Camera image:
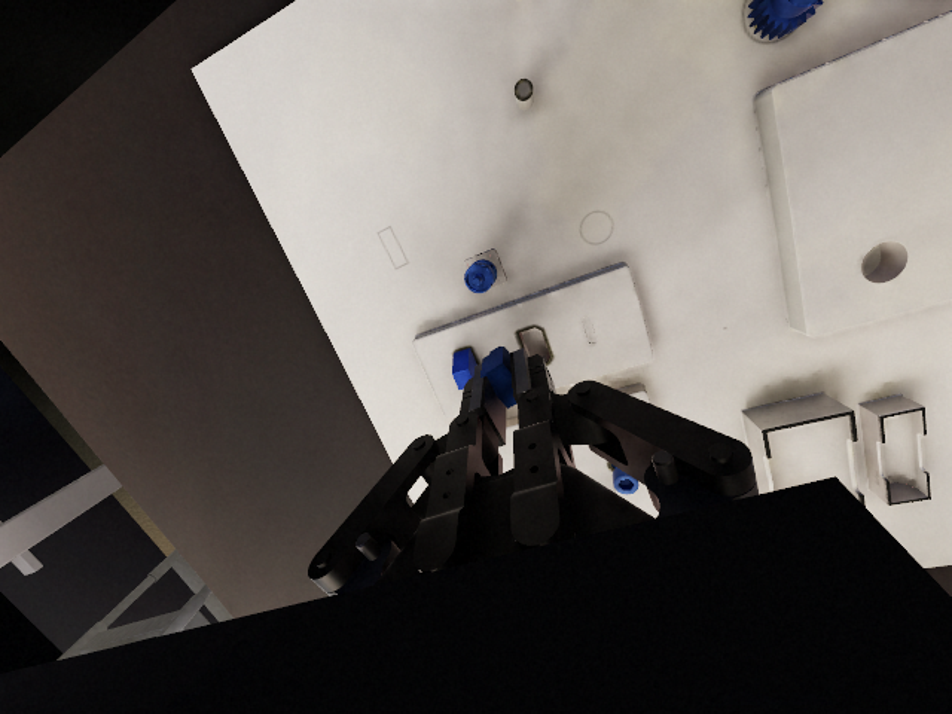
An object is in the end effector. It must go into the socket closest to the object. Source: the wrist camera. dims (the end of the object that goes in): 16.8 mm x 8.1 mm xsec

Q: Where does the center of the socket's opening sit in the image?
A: (535, 347)

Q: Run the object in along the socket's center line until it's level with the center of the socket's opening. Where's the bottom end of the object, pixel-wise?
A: (507, 352)

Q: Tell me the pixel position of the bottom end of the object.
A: (505, 360)

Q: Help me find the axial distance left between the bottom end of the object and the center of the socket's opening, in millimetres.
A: 11.5

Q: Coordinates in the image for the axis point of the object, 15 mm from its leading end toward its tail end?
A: (505, 374)

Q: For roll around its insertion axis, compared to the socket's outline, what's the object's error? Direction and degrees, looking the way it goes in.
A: Counterclockwise 16°

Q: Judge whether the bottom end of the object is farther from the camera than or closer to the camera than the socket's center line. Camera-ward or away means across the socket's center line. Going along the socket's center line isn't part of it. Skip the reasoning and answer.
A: farther

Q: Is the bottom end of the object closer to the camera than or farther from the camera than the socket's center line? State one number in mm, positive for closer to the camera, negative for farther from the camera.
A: -4.8

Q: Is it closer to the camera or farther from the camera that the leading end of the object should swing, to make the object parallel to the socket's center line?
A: farther

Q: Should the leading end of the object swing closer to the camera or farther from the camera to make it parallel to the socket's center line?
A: farther

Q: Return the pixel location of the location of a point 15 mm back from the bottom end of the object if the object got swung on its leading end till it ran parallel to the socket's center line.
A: (503, 371)

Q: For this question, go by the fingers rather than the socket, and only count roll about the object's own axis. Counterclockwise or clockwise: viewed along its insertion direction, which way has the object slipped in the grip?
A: It has slipped counterclockwise in the grip.

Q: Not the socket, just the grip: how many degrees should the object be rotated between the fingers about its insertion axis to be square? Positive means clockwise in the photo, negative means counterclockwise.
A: 12°

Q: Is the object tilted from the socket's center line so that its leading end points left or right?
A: left

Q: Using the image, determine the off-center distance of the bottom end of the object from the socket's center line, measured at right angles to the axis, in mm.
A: 14.7
